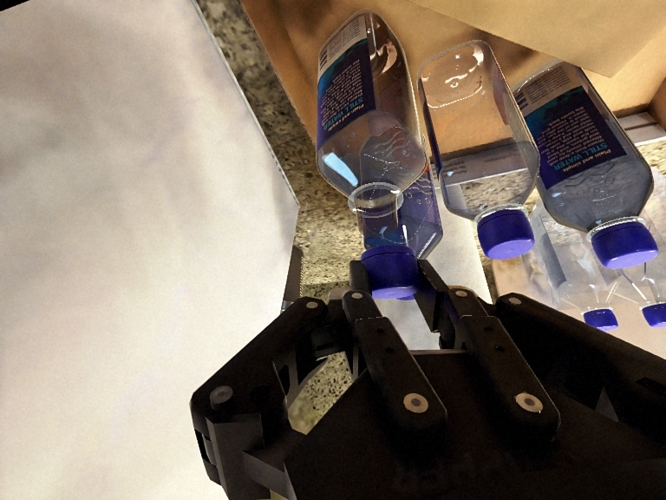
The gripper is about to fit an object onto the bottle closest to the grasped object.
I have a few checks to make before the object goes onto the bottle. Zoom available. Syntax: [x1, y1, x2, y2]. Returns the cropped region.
[310, 200, 430, 320]
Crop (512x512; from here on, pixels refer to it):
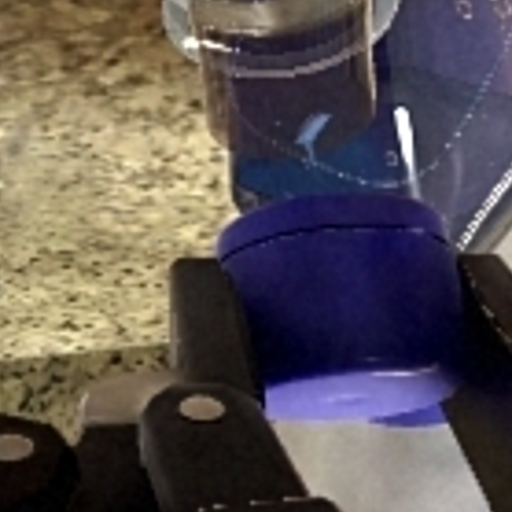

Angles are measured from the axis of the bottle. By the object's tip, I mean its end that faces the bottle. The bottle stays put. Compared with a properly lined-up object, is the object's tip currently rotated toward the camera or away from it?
The tip is rotated 8° toward the camera.

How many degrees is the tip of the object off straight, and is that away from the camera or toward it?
8°, toward the camera

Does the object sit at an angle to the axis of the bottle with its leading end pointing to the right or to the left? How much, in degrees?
0°

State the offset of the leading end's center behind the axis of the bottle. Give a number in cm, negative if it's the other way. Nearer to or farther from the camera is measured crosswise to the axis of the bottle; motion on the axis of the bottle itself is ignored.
-0.03

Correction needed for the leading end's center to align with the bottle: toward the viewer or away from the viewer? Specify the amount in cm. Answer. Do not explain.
Away, 0.03 cm

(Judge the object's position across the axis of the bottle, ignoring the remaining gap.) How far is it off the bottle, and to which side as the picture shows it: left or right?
3.3 mm to the right

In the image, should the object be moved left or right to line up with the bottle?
Left
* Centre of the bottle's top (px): (290, 117)
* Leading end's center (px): (328, 232)
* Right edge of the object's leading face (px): (445, 220)
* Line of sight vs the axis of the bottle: 57°
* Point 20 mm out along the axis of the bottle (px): (303, 248)
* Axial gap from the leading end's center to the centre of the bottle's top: 1.81 cm
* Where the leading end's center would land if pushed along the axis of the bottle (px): (315, 114)
